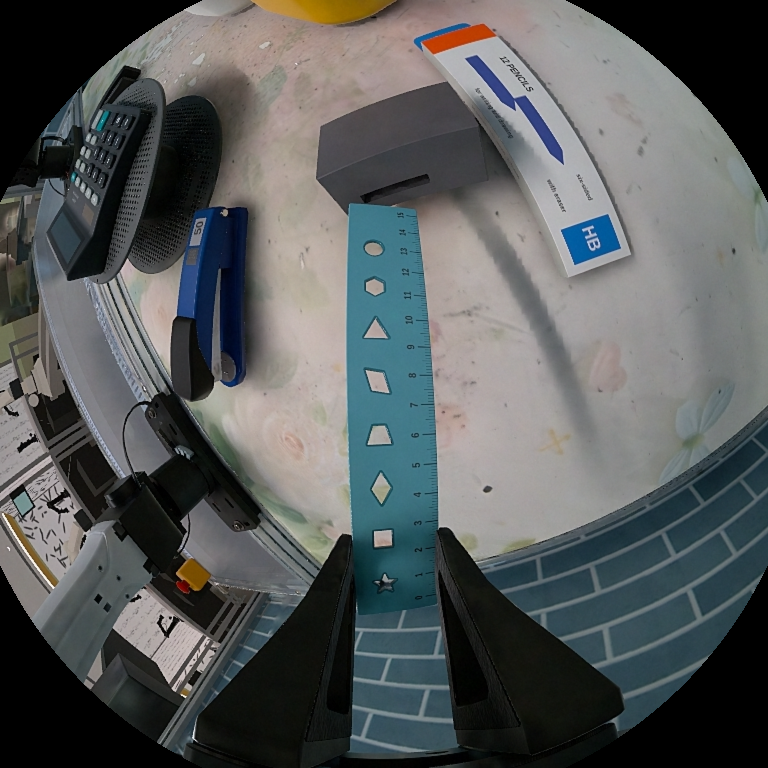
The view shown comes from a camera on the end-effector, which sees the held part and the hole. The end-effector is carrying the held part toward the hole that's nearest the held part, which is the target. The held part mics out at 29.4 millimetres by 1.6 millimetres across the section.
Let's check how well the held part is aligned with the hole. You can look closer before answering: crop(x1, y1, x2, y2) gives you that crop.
crop(160, 80, 570, 490)
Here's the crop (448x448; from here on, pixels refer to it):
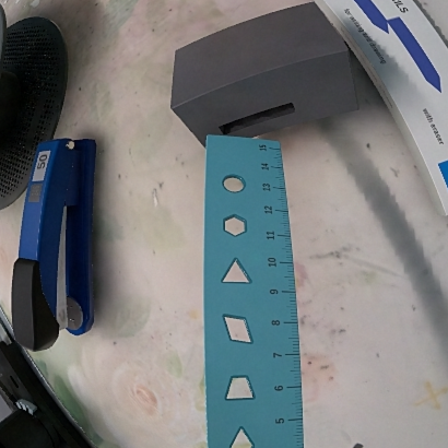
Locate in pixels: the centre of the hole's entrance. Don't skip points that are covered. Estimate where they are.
(256, 118)
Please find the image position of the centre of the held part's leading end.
(243, 138)
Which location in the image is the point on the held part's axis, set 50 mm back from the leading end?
(248, 248)
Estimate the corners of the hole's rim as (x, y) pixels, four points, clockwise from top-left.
(218, 126), (292, 102), (296, 112), (224, 135)
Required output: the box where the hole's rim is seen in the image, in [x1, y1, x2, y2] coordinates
[218, 102, 296, 135]
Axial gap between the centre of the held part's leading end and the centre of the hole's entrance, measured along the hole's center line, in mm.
15.9 mm
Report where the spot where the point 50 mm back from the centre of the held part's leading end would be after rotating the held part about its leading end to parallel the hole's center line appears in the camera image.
(258, 246)
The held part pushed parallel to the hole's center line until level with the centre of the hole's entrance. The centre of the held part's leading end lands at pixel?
(240, 114)
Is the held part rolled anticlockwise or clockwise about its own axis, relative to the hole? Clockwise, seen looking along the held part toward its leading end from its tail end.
clockwise
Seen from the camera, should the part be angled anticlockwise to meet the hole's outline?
Yes
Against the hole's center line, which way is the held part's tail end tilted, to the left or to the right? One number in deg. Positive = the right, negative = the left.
-4
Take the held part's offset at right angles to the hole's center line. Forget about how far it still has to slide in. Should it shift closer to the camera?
No
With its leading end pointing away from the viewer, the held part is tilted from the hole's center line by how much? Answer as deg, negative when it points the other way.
0
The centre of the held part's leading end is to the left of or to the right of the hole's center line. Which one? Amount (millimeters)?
left, 6.6 mm
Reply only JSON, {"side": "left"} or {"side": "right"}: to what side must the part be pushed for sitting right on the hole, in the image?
{"side": "right"}
